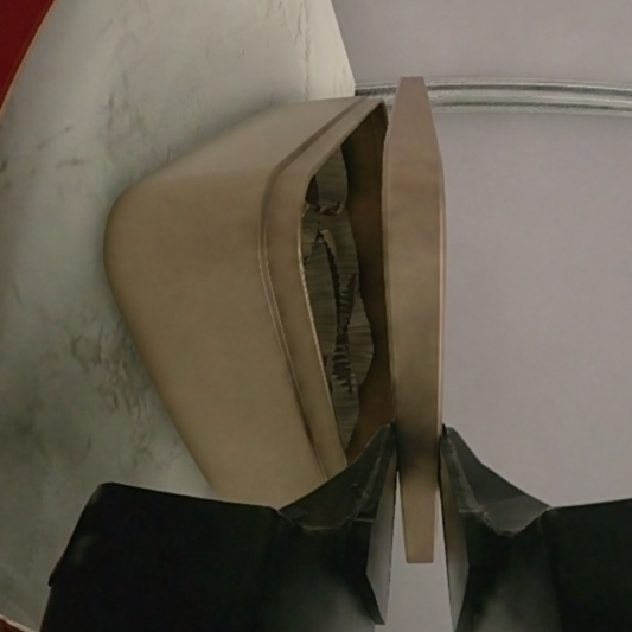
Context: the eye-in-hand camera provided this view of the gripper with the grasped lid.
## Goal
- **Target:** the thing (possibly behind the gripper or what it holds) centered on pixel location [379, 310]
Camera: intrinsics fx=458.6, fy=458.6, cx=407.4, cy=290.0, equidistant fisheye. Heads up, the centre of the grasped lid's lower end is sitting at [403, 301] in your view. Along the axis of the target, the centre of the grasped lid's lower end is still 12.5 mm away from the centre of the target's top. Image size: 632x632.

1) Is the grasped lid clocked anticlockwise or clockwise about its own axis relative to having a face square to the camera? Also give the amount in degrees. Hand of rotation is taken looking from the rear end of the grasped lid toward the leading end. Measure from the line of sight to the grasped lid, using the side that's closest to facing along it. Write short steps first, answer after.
Across its leading end, its midline runs from [394, 93] to [408, 432]
Square to the camera, that would run from [399, 110] to [406, 492]
So it's rolled about 34° anticlockwise
Answer: 34° anticlockwise

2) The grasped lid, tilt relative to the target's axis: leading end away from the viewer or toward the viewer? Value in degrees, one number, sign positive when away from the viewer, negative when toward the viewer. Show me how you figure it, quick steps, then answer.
If it were straight, the grasped lid would be seen about 84° from end-on
It's seen about 88° from end-on
Its rear end leans 88 - 84 = 4° away from the viewer, so its leading end points toward the viewer
Answer: -4

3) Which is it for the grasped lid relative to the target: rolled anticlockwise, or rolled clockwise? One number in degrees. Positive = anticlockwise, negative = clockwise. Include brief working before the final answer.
Across its leading end, its midline runs from [394, 93] to [408, 432]
Matched to the target, that would run from [395, 92] to [408, 435]
So it's rolled about 1° anticlockwise
Answer: 1

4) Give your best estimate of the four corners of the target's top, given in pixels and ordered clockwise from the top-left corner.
[385, 91], [406, 342], [377, 573], [286, 196]

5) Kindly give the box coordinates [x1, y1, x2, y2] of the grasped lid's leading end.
[376, 70, 409, 582]

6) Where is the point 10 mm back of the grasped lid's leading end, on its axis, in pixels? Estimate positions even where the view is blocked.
[424, 301]

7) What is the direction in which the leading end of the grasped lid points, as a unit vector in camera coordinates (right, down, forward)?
[-1.00, 0.02, 0.02]

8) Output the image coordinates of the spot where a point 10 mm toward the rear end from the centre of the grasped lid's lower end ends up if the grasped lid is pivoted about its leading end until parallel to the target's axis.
[424, 301]

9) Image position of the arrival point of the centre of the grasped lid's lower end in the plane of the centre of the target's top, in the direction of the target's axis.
[376, 301]
